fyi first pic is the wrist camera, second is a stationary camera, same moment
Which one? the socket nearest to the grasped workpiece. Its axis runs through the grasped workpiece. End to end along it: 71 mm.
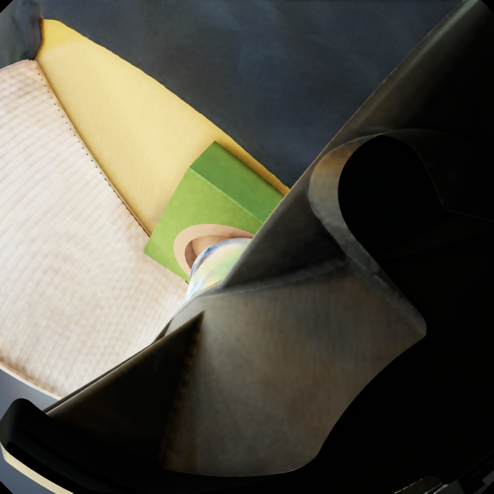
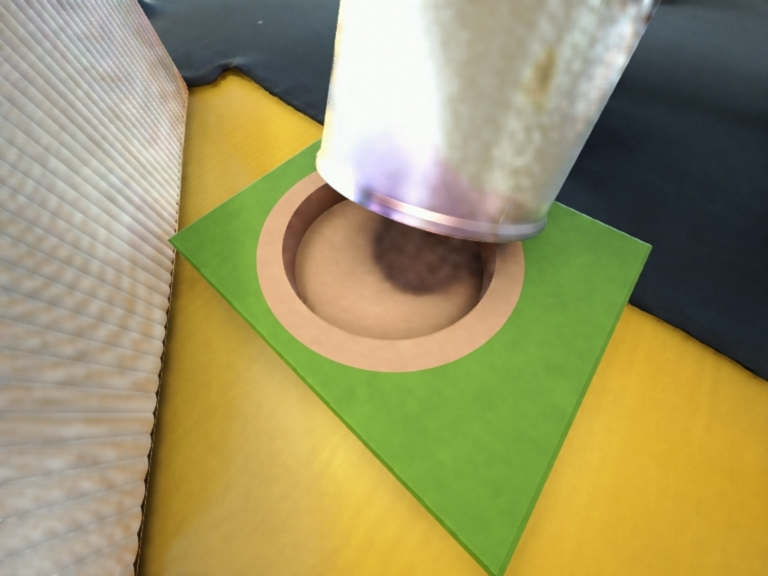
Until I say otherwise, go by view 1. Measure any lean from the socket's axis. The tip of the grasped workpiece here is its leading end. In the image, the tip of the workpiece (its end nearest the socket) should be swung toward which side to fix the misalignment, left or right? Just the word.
right
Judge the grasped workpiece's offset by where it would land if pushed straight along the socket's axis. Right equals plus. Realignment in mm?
-9.8 mm
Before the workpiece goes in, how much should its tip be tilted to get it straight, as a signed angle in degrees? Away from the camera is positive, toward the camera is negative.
-25°
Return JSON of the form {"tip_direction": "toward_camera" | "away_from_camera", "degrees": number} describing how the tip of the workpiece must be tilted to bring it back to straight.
{"tip_direction": "toward_camera", "degrees": 25}
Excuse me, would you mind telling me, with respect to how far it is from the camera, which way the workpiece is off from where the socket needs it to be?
Too near the camera
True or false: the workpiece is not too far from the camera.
True
